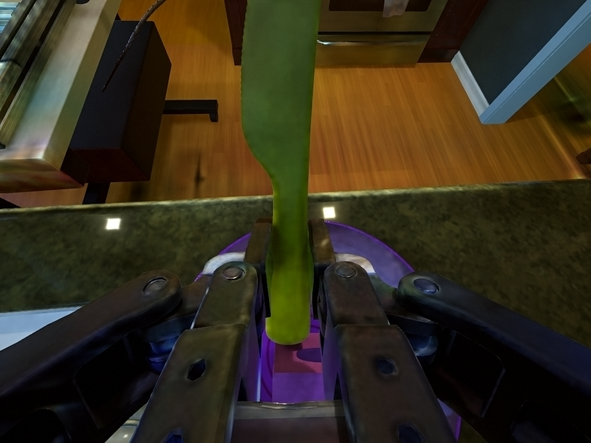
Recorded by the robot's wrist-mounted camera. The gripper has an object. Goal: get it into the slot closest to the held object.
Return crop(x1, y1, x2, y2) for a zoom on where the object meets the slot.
crop(190, 210, 380, 400)
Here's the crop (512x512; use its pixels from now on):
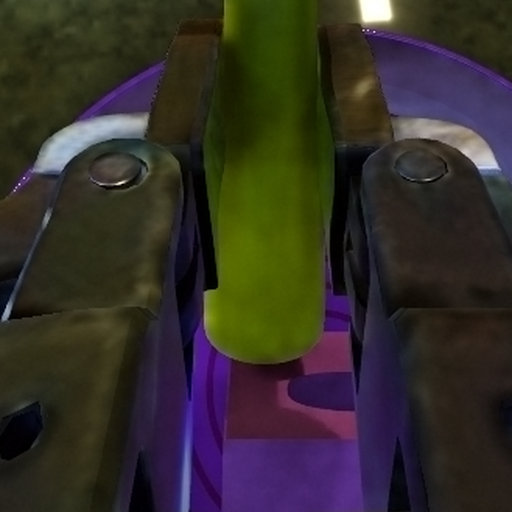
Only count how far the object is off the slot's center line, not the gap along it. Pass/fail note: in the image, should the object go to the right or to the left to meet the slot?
To the right
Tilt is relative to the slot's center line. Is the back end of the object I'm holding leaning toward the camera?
Yes.
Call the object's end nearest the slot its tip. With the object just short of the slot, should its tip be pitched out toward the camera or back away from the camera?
Out toward the camera
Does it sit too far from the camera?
Yes.
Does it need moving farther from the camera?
No.
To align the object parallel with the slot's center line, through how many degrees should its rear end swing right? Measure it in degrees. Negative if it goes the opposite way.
-1
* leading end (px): [263, 357]
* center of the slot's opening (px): [352, 390]
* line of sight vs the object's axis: 35°
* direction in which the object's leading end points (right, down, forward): [-0.03, 0.88, 0.48]
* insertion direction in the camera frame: [-0.03, 0.99, 0.15]
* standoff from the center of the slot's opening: 4.3 mm
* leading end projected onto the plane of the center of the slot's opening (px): [263, 376]
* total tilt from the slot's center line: 20°
